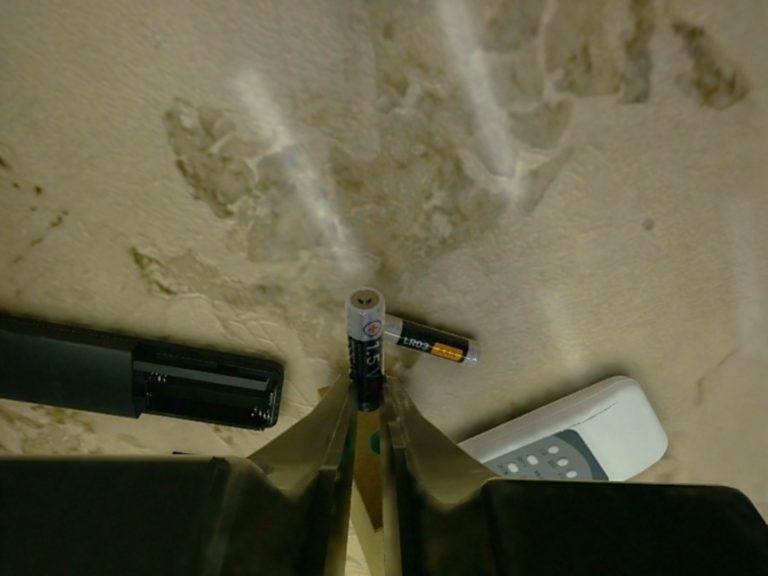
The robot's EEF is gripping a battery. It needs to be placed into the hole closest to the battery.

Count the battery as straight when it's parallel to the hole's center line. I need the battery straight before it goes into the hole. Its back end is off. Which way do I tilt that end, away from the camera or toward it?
Away from the camera.

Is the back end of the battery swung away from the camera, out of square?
No

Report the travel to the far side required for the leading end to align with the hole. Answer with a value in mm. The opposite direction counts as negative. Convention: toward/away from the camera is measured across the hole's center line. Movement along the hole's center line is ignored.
2.3

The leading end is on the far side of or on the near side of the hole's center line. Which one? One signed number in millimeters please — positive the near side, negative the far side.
2.3
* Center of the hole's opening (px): (384, 442)
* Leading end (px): (367, 399)
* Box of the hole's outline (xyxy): [369, 429, 400, 455]
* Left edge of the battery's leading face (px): (351, 399)
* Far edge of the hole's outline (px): (384, 429)
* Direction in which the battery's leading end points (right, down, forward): [-0.01, 0.76, 0.65]
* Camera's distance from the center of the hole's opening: 17.1 cm
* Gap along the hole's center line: 23.0 mm
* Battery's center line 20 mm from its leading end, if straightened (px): (366, 351)
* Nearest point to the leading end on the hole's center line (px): (386, 394)
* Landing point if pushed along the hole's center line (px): (367, 447)
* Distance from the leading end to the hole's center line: 6.5 mm
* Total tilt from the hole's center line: 9 deg
